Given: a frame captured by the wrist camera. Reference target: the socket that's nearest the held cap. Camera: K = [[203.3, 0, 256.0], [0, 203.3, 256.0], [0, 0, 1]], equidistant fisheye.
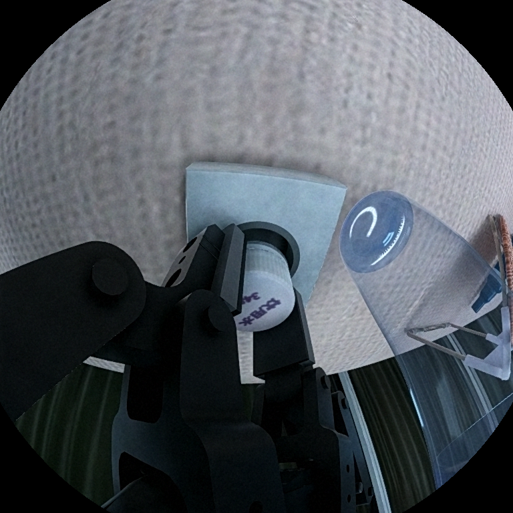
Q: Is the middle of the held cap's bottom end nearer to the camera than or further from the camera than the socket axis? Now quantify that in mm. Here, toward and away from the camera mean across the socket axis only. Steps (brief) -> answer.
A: Leading end at (250, 273), socket at (255, 263)
Gap along the axis ≈ 3.9 mm
Pushed straight in, it lands at (250, 267)
Its miss has a component of 3.3 px further from the camera
Scale that way ≈ 1.86 px/mm
Offset = 3.3 / 1.86 = 1.8 mm
=> 1.8 mm further
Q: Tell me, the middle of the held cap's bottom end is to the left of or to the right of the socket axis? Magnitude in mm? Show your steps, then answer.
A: Leading end at (250, 273), socket at (255, 263)
Gap along the axis ≈ 3.9 mm
Pushed straight in, it lands at (250, 267)
Its miss has a component of 5.7 px to the left
Scale that way ≈ 2.35 px/mm
Offset = 5.7 / 2.35 = 2.4 mm
=> 2.4 mm left
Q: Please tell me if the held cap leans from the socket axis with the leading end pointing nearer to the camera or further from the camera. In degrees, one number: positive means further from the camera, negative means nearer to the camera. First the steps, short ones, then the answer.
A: Leading end at (250, 273)
10 mm back along its center line: (251, 289)
If it were straight, that would be at (252, 290)
The difference has a component of 0.7 px nearer to the camera
At about 1.9 px/mm, that's 0.7 / 1.9 = 0.4 mm
Its rear end leans asin(0.4 / 10) = 2° that way, so its leading end points further from the camera
=> 2
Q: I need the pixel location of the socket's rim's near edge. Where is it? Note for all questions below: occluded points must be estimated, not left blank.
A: (250, 228)
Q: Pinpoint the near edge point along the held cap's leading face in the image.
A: (245, 240)
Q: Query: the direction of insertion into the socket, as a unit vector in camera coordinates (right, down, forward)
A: [-0.10, -0.57, 0.82]
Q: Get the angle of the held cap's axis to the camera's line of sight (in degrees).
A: 38
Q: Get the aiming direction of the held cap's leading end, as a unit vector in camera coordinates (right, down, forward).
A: [-0.05, -0.54, 0.84]
